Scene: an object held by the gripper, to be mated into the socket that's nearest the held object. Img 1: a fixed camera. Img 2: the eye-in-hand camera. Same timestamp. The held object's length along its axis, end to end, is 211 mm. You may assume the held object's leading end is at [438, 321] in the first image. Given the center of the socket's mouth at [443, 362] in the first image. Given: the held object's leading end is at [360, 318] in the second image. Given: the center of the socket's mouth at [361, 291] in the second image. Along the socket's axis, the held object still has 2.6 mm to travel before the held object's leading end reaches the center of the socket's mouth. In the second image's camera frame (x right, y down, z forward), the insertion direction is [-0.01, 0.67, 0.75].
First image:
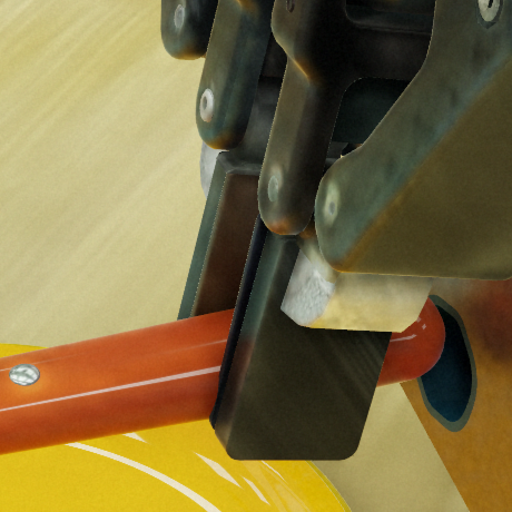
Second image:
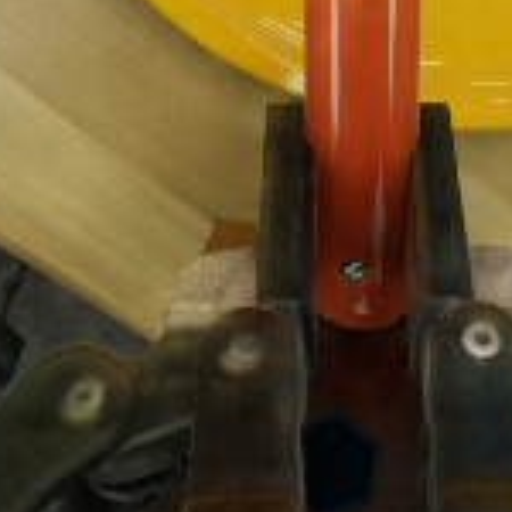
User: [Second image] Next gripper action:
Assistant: Tilt the object's back end 10° to the near side, pivoting on its leading end. Shift the object 7.7 mm to the far side. Then push it straight in.
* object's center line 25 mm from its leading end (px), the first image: [288, 350]
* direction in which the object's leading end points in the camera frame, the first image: [0.94, -0.17, 0.30]
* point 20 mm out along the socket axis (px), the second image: [360, 218]
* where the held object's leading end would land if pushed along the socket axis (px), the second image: [361, 326]
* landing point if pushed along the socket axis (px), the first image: [453, 320]
